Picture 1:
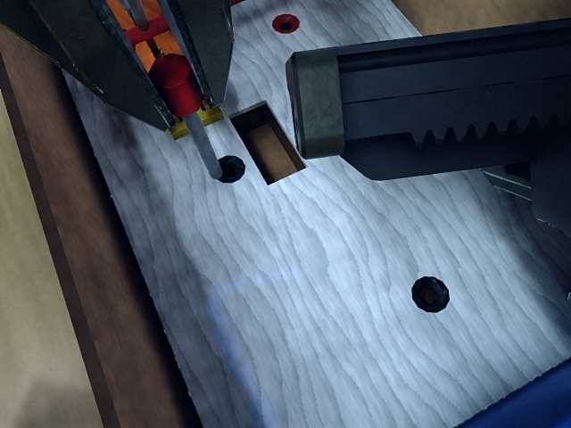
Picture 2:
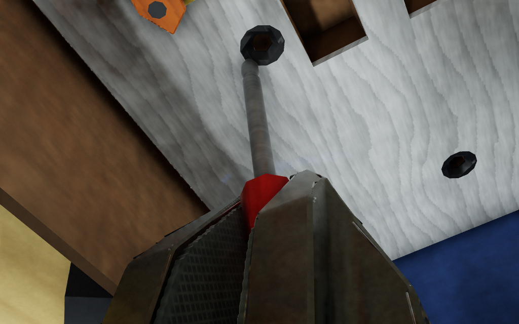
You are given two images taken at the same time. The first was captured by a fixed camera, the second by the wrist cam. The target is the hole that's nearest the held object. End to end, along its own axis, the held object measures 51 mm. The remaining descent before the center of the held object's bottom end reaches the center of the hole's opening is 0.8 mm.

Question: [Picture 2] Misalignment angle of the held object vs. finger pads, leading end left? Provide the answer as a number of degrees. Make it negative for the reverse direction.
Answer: +2
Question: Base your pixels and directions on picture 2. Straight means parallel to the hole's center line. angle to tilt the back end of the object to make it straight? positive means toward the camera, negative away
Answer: +4°
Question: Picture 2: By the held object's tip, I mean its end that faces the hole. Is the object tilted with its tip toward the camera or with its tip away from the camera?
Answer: It's tilted 4° with its tip toward the camera.
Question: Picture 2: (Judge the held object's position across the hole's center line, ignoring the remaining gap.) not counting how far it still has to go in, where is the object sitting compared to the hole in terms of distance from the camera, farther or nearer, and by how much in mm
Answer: farther, 2 mm
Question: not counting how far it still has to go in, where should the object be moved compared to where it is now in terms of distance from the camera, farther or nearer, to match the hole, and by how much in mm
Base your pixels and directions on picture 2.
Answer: nearer, 2 mm
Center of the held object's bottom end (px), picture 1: [217, 176]
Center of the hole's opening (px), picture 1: [229, 169]
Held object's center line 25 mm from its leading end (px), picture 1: [199, 134]
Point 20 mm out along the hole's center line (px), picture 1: [218, 131]
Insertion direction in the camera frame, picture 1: [0.03, 0.43, 0.90]
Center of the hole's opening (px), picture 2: [262, 45]
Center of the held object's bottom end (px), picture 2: [248, 61]
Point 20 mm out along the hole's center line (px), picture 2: [275, 93]
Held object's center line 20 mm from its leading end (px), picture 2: [256, 117]
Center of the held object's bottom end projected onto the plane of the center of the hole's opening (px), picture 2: [248, 59]
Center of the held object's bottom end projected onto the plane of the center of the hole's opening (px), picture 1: [218, 178]
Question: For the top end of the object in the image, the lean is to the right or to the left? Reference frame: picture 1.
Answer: left
